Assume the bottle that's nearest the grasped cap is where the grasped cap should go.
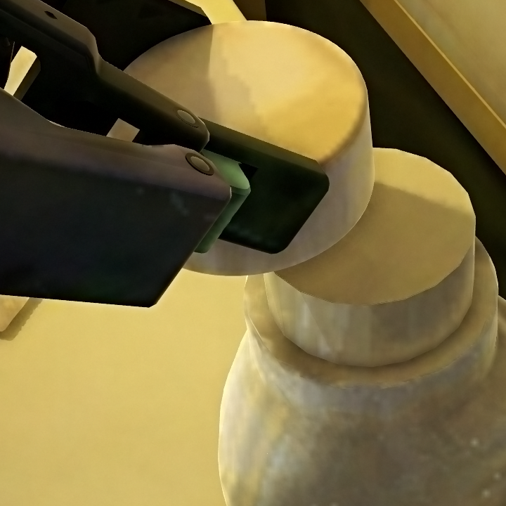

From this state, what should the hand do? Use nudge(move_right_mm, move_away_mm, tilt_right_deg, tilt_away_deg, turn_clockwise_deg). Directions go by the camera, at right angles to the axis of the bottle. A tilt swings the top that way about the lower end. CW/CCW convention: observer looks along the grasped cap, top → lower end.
nudge(28.1, 1.3, 0, 0, 0)
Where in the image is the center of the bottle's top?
x=365, y=221
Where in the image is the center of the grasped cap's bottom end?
x=246, y=183
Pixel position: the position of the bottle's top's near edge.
x=377, y=304
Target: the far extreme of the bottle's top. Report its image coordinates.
x=354, y=146
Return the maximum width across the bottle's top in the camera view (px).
220 px
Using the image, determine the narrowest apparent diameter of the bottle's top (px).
157 px
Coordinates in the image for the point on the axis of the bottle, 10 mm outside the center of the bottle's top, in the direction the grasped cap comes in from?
x=363, y=193
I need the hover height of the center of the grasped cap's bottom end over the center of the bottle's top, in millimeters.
19 mm
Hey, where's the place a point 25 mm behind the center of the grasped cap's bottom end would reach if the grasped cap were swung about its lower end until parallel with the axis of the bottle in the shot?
x=234, y=104
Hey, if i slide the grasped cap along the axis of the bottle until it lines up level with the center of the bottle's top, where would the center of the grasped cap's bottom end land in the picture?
x=254, y=236
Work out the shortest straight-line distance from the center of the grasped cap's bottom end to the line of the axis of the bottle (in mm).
28 mm
